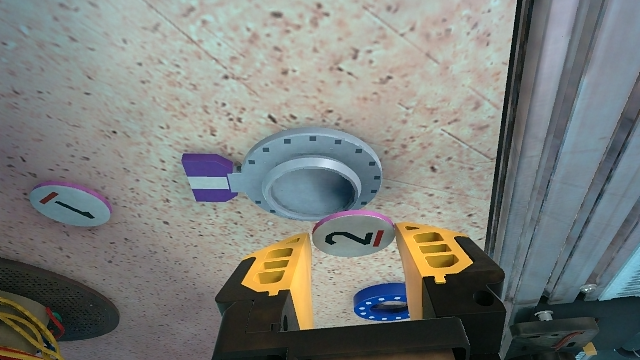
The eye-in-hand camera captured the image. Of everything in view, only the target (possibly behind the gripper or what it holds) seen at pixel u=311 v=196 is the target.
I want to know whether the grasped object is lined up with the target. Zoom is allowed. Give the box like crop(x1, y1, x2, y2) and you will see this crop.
crop(220, 70, 510, 360)
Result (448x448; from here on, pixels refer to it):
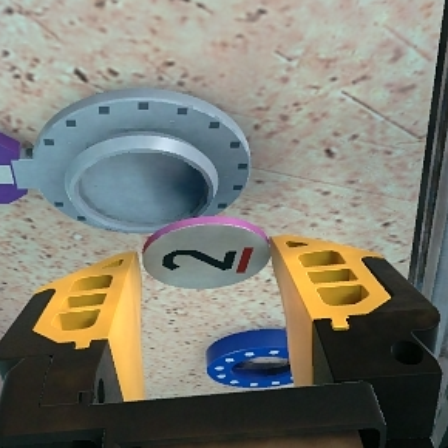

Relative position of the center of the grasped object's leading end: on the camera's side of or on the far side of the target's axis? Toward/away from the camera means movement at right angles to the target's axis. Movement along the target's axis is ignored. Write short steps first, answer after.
Leading end at x=205, y=250, target at x=141, y=194
Gap along the axis ≈ 16.5 mm
Pushed straight on, it lands at x=202, y=207
Its miss has a component of 14.6 px away from the camera
Scale that way ≈ 1.76 px/mm
Offset = 14.6 / 1.76 = 8.3 mm
Answer: Far side

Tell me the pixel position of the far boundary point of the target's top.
x=145, y=234

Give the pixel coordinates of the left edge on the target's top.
x=68, y=197

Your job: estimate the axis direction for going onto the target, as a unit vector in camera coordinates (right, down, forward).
[-0.01, -0.79, 0.62]
